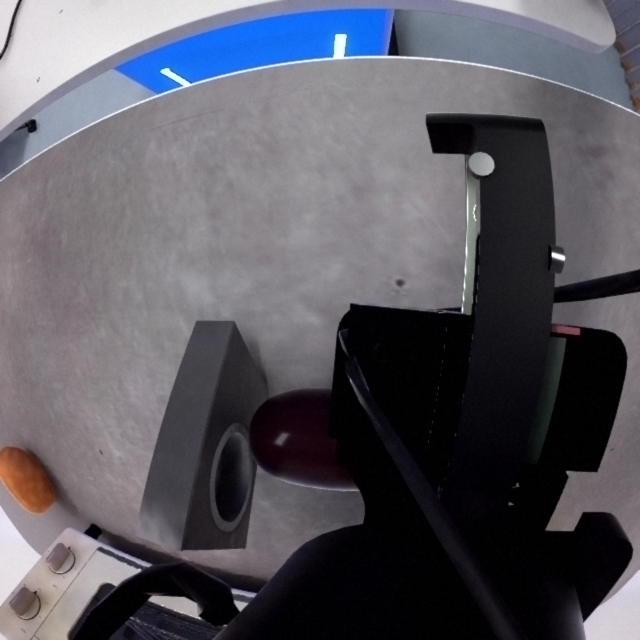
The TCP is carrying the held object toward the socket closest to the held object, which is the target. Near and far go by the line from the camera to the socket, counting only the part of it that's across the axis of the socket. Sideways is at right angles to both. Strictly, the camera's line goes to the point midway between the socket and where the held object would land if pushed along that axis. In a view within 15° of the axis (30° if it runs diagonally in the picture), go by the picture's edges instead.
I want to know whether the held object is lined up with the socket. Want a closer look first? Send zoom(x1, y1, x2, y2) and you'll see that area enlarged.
zoom(140, 300, 450, 610)
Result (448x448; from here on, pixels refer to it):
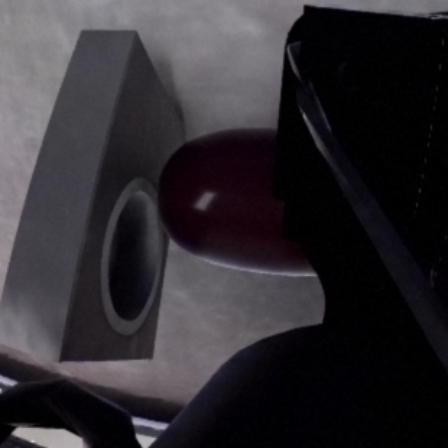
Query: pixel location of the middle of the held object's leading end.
(160, 187)
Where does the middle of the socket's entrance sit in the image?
(136, 257)
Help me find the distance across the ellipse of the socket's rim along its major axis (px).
131
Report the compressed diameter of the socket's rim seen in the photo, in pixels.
48
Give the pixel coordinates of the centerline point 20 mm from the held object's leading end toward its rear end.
(225, 198)
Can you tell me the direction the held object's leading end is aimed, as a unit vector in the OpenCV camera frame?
[-0.99, -0.08, 0.14]
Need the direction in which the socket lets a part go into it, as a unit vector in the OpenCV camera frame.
[-0.99, 0.00, 0.12]
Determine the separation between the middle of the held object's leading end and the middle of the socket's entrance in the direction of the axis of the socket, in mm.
4
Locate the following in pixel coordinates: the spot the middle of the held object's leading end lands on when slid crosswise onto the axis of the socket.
(149, 259)
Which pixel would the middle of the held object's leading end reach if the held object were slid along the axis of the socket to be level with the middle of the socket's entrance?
(148, 186)
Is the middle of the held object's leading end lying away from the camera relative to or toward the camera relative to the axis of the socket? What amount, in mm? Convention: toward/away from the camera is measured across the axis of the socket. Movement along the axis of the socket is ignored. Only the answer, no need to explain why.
4 mm away
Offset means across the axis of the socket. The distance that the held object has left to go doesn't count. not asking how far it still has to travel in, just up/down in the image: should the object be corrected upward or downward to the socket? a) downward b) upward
a
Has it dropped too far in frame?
No
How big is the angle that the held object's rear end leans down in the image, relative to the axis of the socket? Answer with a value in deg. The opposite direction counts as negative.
4
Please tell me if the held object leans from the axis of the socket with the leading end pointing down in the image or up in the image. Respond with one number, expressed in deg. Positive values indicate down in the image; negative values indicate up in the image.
-4
